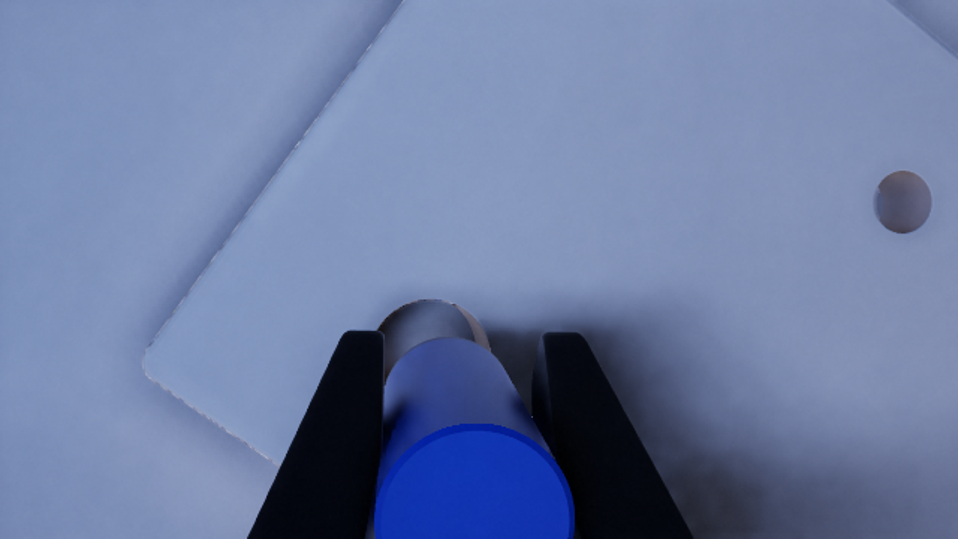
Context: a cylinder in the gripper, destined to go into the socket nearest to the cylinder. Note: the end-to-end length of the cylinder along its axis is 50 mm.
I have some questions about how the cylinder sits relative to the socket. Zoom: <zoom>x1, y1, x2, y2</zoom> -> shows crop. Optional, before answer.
<zoom>320, 209, 650, 539</zoom>
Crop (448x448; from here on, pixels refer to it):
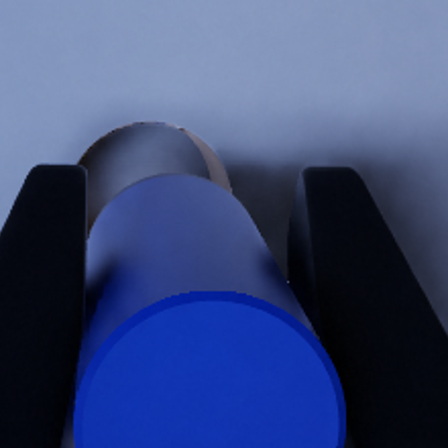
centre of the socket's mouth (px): [149, 205]
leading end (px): [173, 259]
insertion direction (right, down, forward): [-0.15, -0.03, 0.99]
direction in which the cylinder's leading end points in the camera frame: [-0.07, -0.08, 0.99]
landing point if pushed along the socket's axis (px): [156, 238]
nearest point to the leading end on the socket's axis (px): [166, 223]

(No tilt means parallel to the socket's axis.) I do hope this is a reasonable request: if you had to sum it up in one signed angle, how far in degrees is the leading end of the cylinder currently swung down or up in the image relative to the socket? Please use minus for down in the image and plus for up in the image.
+2.6°

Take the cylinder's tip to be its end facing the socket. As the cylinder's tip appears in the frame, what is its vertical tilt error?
Tip tilted up

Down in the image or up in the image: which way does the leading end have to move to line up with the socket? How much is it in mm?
3 mm up

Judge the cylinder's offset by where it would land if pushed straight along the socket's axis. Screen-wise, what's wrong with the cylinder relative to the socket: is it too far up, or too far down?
It's too far down on the screen.

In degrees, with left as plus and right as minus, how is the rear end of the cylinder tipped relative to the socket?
+4.7°

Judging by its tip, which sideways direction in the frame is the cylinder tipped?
Right
